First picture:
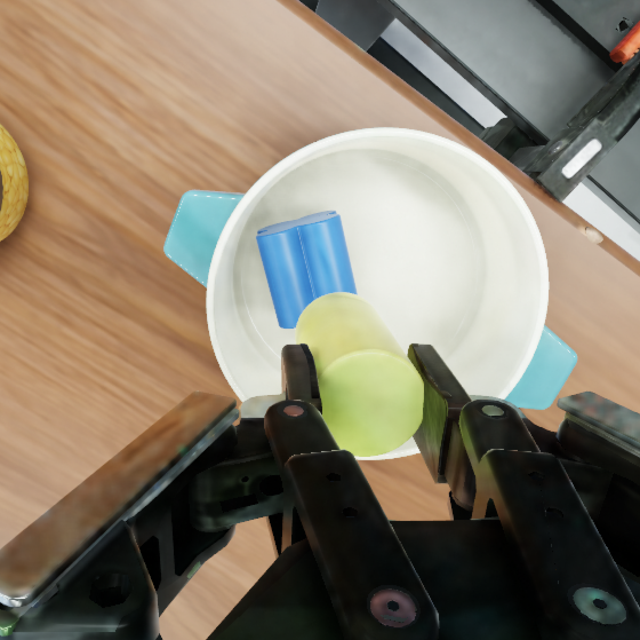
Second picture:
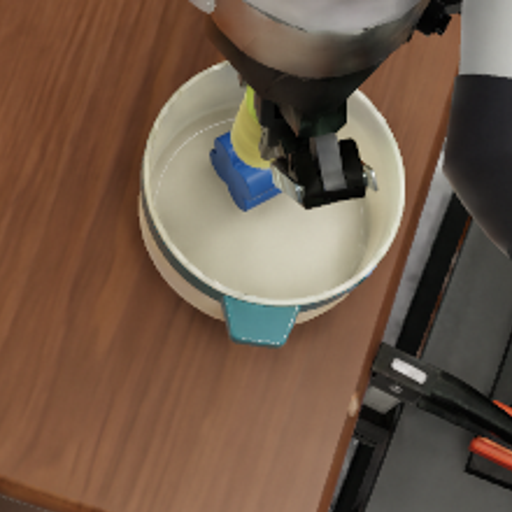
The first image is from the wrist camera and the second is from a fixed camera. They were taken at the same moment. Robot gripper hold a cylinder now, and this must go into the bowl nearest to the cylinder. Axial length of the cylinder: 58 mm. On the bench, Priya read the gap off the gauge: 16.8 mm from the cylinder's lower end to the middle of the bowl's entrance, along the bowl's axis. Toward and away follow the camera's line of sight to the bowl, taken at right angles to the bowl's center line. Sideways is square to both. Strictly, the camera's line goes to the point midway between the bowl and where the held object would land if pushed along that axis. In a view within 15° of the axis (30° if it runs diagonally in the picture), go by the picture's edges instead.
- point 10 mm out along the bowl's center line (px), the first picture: (379, 314)
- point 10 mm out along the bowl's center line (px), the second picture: (280, 170)
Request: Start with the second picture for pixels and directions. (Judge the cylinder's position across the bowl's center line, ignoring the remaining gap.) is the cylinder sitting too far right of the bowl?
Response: no
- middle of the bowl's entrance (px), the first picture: (375, 308)
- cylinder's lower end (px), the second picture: (262, 138)
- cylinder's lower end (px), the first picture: (338, 333)
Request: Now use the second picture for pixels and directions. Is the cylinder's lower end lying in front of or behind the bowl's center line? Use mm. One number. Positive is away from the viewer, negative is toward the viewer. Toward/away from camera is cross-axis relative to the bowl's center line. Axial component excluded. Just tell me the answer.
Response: 8
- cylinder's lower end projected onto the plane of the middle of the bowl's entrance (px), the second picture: (257, 150)
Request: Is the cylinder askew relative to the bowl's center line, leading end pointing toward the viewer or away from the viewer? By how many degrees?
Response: away, 3°
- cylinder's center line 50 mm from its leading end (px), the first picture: (362, 392)
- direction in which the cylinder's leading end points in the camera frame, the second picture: [-0.22, 0.20, 0.96]
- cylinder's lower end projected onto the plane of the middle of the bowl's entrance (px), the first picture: (334, 321)
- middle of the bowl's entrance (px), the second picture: (276, 177)
